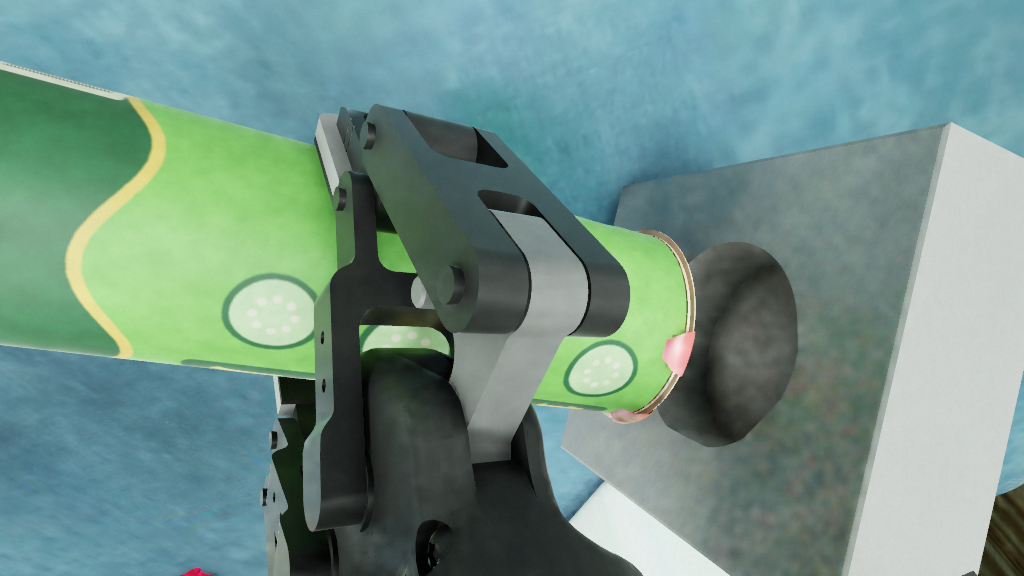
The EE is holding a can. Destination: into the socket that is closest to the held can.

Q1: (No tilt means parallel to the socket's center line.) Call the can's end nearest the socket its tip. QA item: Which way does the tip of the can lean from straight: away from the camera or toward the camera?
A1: The tip leans 3° away from the camera.
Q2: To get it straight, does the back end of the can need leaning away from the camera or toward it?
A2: Away from the camera
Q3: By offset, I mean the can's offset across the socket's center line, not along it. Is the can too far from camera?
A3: Yes
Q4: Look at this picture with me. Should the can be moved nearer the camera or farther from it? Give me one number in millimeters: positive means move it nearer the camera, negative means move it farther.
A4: +19 mm
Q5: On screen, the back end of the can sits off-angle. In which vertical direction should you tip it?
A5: Up
